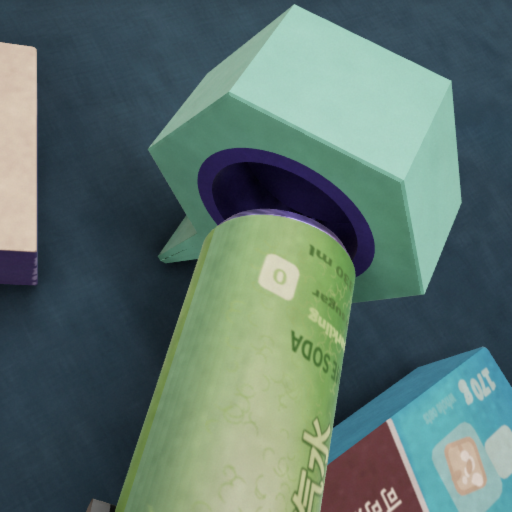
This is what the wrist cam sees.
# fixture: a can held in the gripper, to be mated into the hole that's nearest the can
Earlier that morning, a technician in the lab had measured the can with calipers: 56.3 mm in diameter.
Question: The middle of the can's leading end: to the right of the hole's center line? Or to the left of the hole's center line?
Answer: Right
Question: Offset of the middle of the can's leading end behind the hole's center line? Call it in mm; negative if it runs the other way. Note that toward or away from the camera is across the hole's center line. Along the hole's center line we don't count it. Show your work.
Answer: Leading end at (281, 250), hole at (282, 221)
Gap along the axis ≈ 10.0 mm
Pushed straight in, it lands at (292, 230)
Its miss has a component of 2.7 px away from the viewer
Scale that way ≈ 1.39 px/mm
Offset = 2.7 / 1.39 = 1.9 mm
Answer: 1.9
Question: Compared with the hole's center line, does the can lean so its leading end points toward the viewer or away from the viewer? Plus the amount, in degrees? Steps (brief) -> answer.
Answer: If it were straight, the can would be seen about 61° from end-on
It's seen about 56° from end-on
Its rear end leans 61 - 56 = 5° toward the viewer, so its leading end points away from the viewer
Answer: 5° away
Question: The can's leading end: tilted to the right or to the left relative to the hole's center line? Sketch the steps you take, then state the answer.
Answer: Leading end at (281, 250)
50 mm back along its center line: (251, 375)
If it were straight, that would be at (216, 365)
The difference has a component of 35.3 px to the right
At about 3.05 px/mm, that's 35.3 / 3.05 = 11.6 mm
Its rear end leans asin(11.6 / 50) = 13° that way, so its leading end points to the left
Answer: Left
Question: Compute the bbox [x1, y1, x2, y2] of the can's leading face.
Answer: [216, 206, 349, 287]
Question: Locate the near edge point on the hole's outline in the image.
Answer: (305, 179)
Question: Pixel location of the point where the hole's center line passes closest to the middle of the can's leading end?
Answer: (270, 241)
